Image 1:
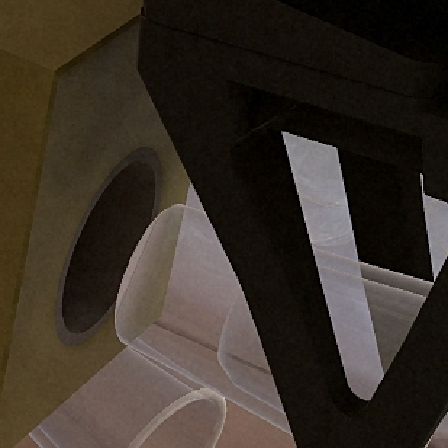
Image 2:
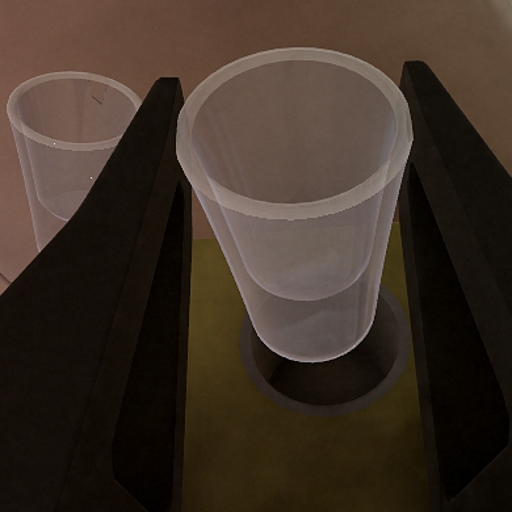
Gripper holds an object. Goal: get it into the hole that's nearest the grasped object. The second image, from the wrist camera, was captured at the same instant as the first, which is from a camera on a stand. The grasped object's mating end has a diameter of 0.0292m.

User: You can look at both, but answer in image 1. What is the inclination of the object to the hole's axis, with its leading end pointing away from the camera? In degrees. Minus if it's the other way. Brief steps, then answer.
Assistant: If it were straight, the object would be seen about 72° from end-on
It's seen about 73° from end-on
Its tail end leans 73 - 72 = 1° further from the camera, so its leading end points nearer to the camera
Final answer: -1

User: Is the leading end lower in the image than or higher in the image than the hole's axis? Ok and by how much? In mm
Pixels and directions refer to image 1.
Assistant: Lower, 1.1 mm

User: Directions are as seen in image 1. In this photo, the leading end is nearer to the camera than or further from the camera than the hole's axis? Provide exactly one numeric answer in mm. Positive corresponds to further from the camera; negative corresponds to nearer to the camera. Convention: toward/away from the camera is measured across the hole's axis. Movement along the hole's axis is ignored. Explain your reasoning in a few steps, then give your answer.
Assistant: Image 1: leading end at (147, 271), hole at (109, 247)
Image 2: leading end at (313, 309), hole at (325, 336)
Let g be the gap along the axis, d the offset away from image 1's camera, and s the offset downward in image 1
s ≈ 1.1 mm
In image 1 it looks 7.3 mm out along the axis: 0.94 g + 0.33 d = 7.3
In image 2 it looks -2.1 mm across the axis (right is positive): -0.87 d + 0.49 s = -2.1
Solving: g = 6.7 mm, d = 3.0 mm
Final answer: +3.0

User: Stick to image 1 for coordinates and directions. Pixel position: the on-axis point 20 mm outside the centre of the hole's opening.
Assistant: (218, 294)

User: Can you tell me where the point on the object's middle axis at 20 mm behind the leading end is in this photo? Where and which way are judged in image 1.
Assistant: (257, 318)

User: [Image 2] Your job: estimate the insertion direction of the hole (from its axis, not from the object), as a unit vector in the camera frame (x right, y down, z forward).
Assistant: [-0.02, 0.58, 0.81]

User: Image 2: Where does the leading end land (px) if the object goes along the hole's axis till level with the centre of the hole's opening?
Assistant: (314, 326)

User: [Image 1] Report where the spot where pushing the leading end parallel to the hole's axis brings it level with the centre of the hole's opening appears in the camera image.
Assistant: (112, 256)
